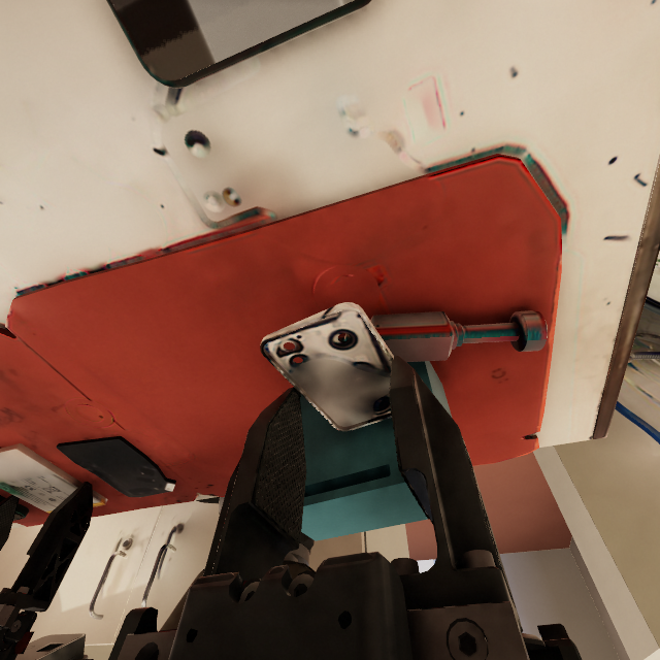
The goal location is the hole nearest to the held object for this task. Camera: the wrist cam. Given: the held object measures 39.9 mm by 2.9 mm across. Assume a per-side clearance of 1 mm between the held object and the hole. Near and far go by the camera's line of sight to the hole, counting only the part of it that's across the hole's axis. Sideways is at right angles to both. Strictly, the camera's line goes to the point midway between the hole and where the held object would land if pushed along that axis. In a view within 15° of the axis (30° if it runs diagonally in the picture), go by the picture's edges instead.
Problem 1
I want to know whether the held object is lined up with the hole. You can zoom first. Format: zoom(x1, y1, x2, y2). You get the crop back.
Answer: zoom(220, 270, 550, 600)
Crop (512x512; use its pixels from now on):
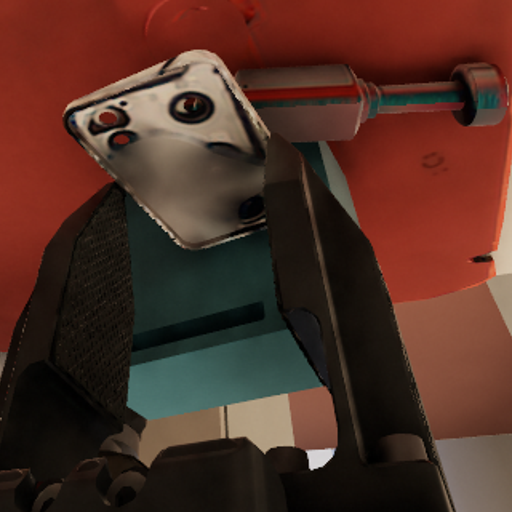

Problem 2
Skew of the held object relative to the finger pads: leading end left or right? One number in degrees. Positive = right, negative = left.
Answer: +6.3

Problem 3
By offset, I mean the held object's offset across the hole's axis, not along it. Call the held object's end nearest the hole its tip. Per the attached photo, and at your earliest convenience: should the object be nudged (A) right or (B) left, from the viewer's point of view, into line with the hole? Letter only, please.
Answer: B

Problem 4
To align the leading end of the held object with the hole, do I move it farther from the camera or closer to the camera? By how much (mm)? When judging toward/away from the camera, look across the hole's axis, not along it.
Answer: Closer, 7.1 mm

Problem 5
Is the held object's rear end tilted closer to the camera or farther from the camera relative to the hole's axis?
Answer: Closer

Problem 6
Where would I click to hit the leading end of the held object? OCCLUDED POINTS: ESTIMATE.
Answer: (250, 230)

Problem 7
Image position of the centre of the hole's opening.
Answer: (190, 328)

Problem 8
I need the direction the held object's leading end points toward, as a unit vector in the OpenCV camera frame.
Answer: [0.49, 0.66, 0.57]

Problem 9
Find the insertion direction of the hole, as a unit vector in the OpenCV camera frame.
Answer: [0.50, 0.67, 0.55]

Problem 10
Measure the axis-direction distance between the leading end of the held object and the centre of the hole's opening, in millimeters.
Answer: 1.7 mm

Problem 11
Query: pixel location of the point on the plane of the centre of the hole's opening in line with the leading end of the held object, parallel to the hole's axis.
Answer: (252, 233)

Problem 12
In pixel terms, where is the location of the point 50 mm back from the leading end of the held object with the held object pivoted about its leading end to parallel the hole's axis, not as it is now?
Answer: (157, 113)
